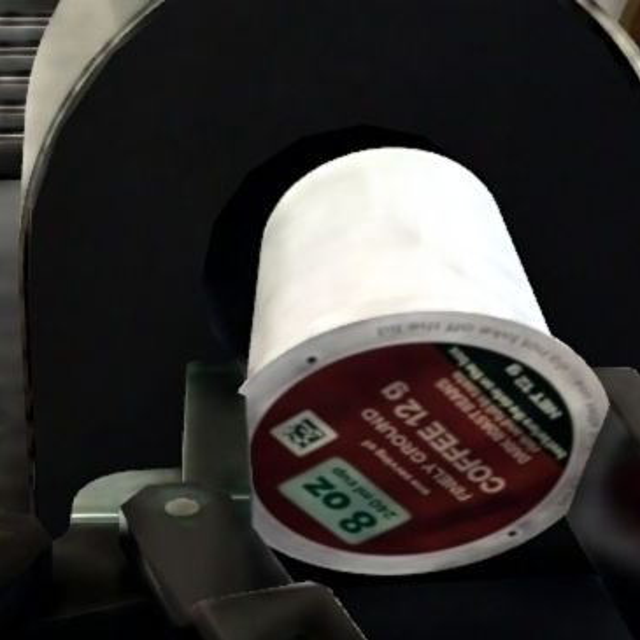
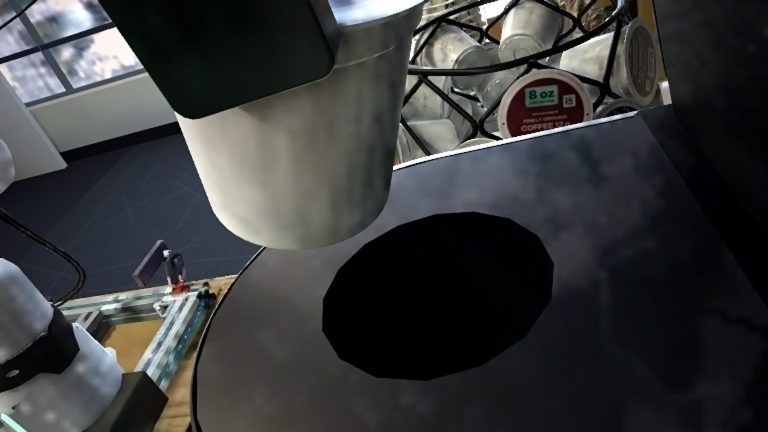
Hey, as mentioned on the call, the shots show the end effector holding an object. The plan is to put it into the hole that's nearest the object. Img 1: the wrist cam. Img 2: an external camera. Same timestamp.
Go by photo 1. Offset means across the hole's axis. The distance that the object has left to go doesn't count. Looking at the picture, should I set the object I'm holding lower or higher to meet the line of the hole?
lower

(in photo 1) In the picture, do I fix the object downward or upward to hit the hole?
Fix it downward in the picture.

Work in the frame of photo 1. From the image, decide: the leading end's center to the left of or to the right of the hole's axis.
Left

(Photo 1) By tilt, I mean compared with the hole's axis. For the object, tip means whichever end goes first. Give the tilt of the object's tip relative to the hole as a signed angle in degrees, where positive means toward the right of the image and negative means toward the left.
+7°

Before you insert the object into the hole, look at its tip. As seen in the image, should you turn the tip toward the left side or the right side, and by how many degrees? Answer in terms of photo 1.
The left side, 7 degrees

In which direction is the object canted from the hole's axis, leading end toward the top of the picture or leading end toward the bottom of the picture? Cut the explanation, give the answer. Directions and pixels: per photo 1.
Up
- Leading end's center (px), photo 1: (379, 238)
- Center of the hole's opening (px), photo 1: (353, 273)
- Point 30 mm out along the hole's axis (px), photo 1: (393, 340)
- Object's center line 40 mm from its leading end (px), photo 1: (405, 429)
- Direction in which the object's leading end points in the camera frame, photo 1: [0.00, -0.69, 0.72]
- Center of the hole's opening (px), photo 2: (431, 283)
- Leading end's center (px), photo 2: (301, 193)
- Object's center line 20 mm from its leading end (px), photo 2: (293, 107)
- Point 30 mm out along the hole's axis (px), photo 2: (397, 177)
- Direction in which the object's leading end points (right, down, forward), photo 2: [-0.03, 0.74, 0.67]
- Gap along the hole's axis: 33.5 mm
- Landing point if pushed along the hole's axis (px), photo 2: (353, 307)
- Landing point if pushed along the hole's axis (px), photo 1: (334, 173)

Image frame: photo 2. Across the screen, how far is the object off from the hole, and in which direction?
19.5 mm to the left

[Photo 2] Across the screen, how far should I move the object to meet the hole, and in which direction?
19.5 mm to the right
